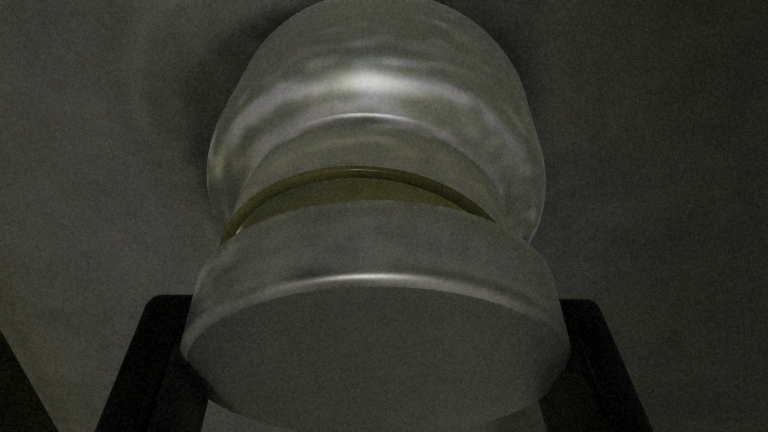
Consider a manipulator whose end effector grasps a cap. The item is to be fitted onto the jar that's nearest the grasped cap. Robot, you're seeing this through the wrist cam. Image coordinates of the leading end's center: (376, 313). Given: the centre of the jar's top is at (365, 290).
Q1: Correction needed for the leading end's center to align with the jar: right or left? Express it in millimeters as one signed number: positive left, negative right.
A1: 2.4

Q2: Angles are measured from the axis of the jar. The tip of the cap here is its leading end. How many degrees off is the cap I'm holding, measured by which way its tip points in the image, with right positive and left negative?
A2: -4°

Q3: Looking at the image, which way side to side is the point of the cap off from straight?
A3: Left

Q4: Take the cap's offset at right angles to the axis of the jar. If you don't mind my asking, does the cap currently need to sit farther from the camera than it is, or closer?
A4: farther

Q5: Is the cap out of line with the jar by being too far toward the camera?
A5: Yes

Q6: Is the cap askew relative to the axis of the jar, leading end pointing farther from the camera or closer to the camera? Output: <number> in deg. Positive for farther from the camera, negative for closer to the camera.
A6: -10

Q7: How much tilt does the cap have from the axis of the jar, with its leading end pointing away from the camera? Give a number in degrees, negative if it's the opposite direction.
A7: -10

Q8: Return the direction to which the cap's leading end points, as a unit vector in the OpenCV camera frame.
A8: [-0.01, -0.77, 0.63]

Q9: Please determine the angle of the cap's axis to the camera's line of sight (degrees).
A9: 61°

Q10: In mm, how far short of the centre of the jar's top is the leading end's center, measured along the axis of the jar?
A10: 7.9 mm

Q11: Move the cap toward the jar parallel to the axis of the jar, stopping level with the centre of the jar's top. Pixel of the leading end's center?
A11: (378, 281)
